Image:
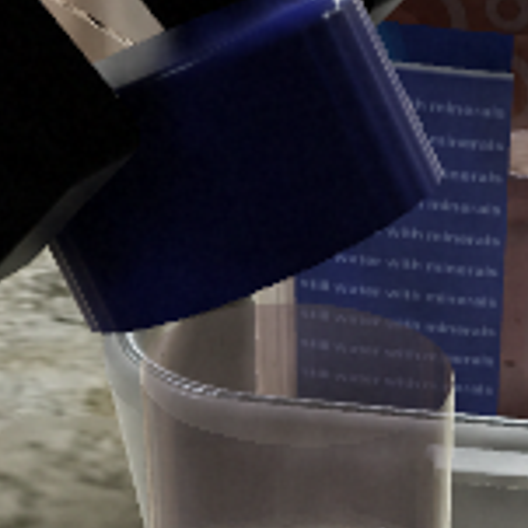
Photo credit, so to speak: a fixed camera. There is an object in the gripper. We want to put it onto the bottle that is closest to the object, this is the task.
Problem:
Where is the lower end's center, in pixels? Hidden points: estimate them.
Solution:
[266, 245]

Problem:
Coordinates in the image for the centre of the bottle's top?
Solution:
[299, 371]

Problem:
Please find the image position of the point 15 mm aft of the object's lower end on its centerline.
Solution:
[179, 68]

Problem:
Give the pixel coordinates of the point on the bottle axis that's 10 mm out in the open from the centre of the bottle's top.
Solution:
[297, 260]

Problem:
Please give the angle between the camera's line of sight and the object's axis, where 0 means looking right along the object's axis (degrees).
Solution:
80 degrees

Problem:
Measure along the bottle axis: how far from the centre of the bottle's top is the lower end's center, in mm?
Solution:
10.6 mm

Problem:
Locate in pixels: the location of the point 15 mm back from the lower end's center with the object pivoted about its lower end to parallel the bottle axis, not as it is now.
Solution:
[263, 64]

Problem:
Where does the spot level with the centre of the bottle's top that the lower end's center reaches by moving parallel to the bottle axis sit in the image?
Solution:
[269, 364]

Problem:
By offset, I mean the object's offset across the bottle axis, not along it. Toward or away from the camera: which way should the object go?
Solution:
Toward the camera

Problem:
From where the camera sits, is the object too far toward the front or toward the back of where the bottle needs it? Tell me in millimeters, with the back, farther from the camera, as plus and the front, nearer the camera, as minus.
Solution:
+1.2 mm

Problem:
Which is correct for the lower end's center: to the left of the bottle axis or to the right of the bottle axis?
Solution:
left

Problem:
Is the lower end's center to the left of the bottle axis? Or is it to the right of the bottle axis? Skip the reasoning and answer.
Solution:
left

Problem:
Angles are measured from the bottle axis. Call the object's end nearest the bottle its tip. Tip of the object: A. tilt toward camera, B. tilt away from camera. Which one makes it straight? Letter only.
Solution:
B

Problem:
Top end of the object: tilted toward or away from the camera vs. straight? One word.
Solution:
away

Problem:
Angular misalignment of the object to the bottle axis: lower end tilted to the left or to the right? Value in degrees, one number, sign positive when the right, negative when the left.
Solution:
+25

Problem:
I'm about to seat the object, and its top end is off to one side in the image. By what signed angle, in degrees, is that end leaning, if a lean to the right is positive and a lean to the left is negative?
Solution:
-25°
